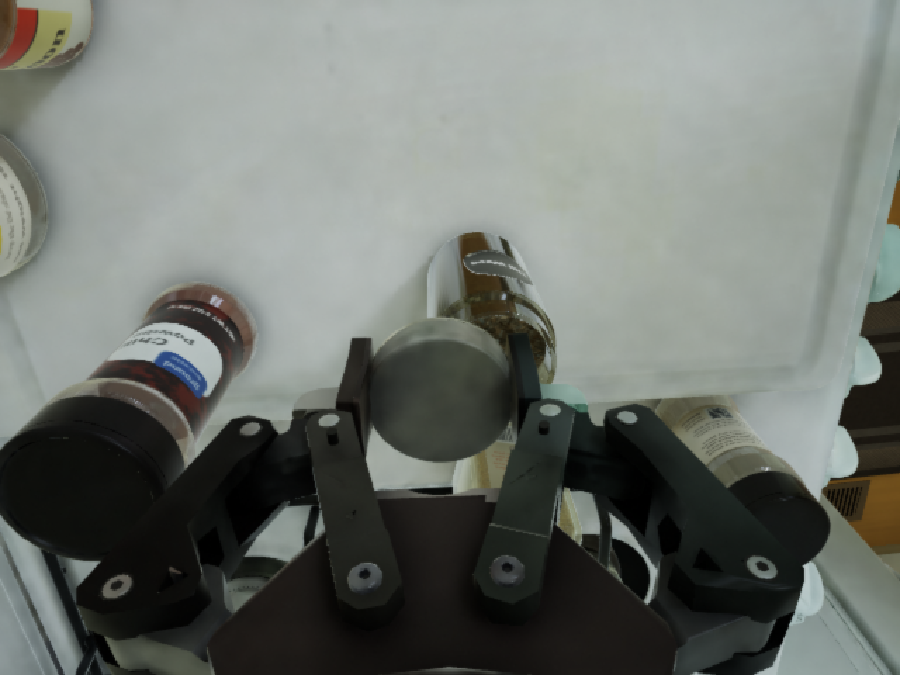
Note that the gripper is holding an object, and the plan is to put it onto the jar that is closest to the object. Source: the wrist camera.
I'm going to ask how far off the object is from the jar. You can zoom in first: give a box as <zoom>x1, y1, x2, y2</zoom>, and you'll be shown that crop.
<zoom>220, 140, 670, 590</zoom>
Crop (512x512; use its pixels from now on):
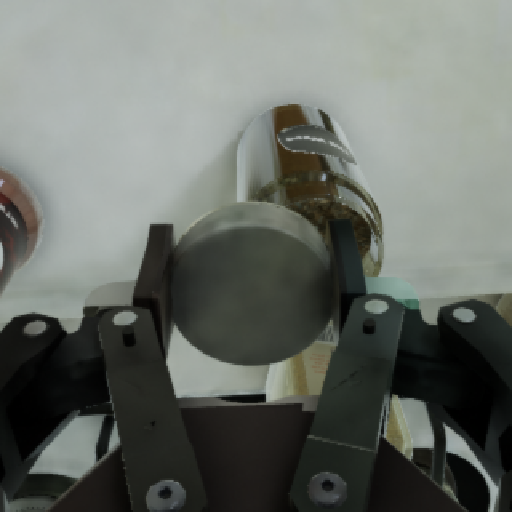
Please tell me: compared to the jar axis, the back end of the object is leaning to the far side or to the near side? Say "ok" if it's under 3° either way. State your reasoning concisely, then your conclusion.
If it were straight, the object would be seen about 29° from end-on
It's seen about 31° from end-on
Its back end leans 31 - 29 = 2° to the far side, so its leading end points to the near side
=> ok
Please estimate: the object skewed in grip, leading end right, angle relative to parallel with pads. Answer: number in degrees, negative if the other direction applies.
0
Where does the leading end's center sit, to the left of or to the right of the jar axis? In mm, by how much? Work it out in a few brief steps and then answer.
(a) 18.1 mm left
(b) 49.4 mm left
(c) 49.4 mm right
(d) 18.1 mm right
Leading end at (251, 273), jar at (314, 257)
Gap along the axis ≈ 2.5 mm
Pushed straight on, it lands at (251, 269)
Its miss has a component of 64.2 px left
Scale that way ≈ 3.54 px/mm
Offset = 64.2 / 3.54 = 18.1 mm
=> a
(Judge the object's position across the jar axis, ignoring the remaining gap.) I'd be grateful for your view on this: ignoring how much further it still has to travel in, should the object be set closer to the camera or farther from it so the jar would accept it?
closer
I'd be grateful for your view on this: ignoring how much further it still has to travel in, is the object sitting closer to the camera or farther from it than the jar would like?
farther
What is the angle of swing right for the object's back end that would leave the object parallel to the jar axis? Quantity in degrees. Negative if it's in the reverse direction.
2
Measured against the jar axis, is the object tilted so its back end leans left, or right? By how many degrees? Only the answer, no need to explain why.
2° left
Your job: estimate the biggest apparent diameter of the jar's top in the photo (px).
140
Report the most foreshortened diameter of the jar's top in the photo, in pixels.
122
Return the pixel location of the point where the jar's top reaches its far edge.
(321, 317)
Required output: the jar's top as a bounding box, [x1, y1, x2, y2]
[246, 194, 383, 316]
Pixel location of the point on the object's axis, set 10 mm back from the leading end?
(251, 292)
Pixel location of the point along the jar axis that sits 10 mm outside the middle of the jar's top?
(318, 274)
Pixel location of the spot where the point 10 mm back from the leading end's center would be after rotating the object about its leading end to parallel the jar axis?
(252, 291)
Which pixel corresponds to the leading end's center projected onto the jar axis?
(315, 262)
